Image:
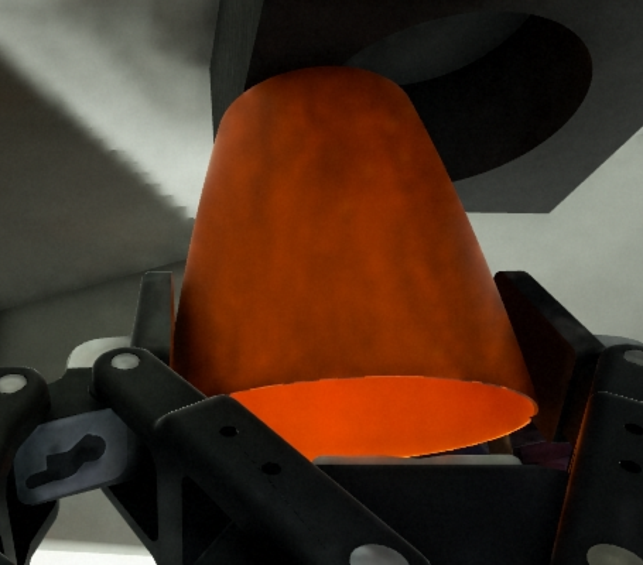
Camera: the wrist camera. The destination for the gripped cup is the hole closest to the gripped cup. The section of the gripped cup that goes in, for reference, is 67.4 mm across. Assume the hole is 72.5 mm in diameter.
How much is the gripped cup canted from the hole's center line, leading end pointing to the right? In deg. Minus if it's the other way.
1

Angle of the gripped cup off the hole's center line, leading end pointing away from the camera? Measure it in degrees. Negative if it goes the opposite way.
1
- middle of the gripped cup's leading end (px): (314, 130)
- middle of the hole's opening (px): (439, 115)
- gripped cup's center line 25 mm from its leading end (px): (322, 212)
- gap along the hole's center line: 0.0025 m
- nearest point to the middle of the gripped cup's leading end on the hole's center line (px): (441, 123)
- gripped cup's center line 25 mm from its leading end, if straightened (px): (324, 213)
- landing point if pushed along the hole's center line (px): (313, 122)
